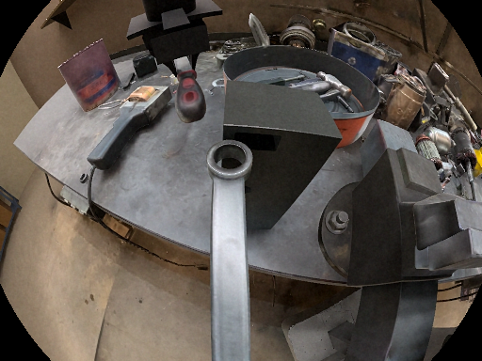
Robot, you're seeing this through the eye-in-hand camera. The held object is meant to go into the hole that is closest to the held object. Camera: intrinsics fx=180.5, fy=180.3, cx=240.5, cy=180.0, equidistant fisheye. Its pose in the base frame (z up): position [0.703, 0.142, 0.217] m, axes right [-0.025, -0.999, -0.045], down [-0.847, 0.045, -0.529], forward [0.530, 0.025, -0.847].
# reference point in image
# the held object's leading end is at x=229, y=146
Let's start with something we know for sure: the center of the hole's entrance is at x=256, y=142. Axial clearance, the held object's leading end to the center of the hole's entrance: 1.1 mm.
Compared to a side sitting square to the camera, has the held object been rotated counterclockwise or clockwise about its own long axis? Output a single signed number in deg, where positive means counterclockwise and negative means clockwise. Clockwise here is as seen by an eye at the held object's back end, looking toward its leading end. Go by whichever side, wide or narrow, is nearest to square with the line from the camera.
0.7
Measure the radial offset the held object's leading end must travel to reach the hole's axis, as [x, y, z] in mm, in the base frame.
[0.0, -12.5, 0.5]
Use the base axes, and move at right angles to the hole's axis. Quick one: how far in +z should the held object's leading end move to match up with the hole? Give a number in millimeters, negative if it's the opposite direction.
0.5
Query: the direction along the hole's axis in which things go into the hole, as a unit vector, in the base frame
[1.00, 0.00, 0.00]
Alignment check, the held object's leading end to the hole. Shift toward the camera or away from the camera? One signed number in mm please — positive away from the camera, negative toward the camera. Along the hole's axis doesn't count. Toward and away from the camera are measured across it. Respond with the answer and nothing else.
-0.6
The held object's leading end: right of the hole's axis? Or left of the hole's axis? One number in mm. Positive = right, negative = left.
-12.5
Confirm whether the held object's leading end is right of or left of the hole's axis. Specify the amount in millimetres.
Left, 12.5 mm
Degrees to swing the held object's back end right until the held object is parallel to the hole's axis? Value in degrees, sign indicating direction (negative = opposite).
0.3
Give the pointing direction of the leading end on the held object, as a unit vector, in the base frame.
[1.00, -0.01, -0.01]
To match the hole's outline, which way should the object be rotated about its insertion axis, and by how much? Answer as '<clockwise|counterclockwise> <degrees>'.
clockwise 3.1
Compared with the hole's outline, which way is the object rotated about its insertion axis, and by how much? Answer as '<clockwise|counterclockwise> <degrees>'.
counterclockwise 3.1
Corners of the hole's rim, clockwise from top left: x=235, y=132, x=281, y=135, x=275, y=151, x=233, y=148
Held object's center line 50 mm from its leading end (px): x=228, y=260
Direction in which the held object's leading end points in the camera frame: [-0.02, -0.84, 0.54]
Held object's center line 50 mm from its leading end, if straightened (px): x=229, y=260
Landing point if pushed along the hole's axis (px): x=229, y=144
